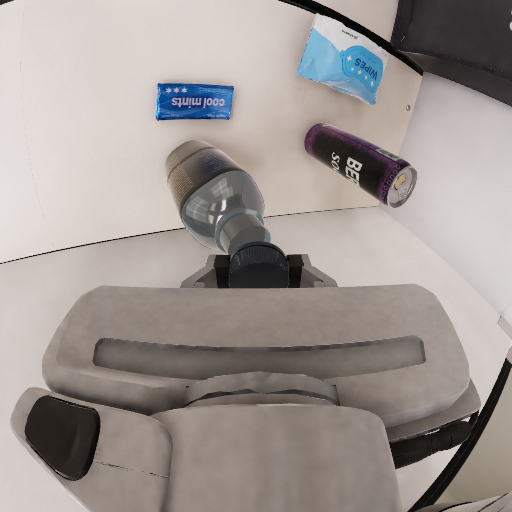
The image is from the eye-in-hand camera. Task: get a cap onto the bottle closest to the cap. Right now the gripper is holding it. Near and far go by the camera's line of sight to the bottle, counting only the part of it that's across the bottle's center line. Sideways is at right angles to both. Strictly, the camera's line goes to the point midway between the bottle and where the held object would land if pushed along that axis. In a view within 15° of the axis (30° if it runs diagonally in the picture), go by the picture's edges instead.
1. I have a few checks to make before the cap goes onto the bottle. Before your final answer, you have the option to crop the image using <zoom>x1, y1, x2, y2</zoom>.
<zoom>210, 190, 330, 310</zoom>
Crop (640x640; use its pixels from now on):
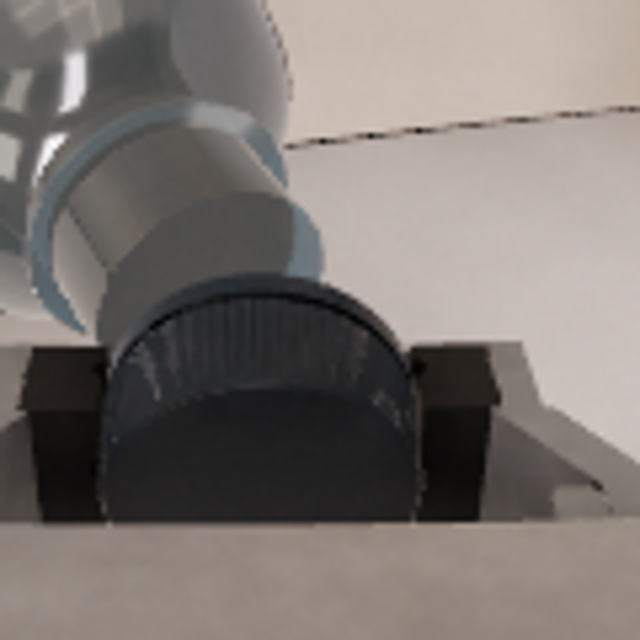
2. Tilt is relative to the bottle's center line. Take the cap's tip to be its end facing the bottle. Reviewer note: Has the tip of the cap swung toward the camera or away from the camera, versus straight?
The tip has swung 16° away from the camera.
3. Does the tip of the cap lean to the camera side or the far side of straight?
It leans to the far side, by 16°.
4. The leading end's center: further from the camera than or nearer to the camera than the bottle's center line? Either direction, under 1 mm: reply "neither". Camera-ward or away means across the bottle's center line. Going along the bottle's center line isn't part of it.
Further
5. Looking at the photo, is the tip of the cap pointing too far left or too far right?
It's pointing too far right.
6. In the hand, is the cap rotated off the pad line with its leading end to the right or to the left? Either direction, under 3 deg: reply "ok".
ok
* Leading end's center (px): (259, 397)
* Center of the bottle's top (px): (213, 298)
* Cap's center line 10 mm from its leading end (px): (260, 451)
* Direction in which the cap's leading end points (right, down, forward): [0.00, -0.63, 0.77]
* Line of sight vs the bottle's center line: 47 deg
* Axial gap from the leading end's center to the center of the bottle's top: 0.0121 m
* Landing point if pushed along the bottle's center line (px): (218, 339)
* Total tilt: 27 deg
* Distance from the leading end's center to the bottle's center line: 0.0075 m
